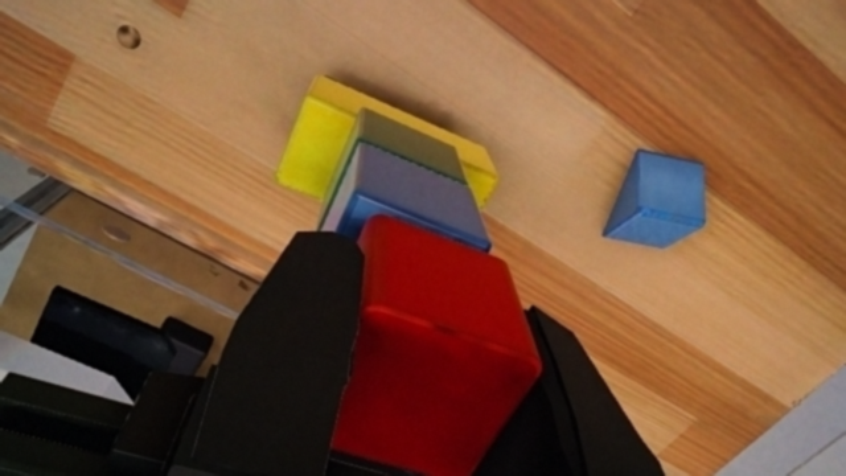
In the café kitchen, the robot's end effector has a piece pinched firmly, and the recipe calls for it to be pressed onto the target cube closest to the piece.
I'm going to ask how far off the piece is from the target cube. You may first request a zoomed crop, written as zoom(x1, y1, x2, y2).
zoom(270, 70, 630, 430)
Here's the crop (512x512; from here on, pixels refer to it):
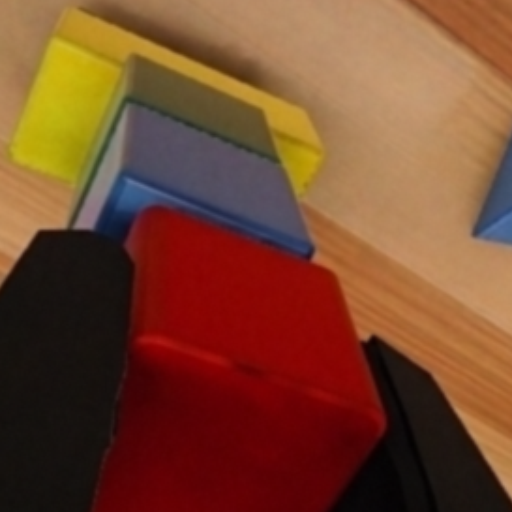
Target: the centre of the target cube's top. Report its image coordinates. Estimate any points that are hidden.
(178, 298)
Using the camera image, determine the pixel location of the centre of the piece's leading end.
(204, 320)
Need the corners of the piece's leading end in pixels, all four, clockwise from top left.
(144, 195), (346, 273), (255, 427), (68, 366)
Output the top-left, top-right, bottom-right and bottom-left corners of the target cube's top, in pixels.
(119, 168), (321, 249), (229, 409), (41, 345)
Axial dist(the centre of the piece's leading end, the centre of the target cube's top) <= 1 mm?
yes
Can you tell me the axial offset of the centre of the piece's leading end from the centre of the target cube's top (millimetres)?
0.4
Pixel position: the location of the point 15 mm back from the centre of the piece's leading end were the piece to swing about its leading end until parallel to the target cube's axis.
(209, 386)
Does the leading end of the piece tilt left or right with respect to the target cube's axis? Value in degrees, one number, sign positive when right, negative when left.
0.5
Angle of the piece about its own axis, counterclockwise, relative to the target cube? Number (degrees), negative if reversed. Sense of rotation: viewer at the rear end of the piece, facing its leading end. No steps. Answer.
0.7
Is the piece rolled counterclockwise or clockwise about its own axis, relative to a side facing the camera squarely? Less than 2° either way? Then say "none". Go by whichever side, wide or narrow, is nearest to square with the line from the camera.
clockwise
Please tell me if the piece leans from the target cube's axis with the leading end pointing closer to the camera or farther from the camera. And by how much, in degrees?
1.1° closer
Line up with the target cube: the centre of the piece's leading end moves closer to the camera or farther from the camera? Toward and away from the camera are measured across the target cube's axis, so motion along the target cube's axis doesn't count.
closer
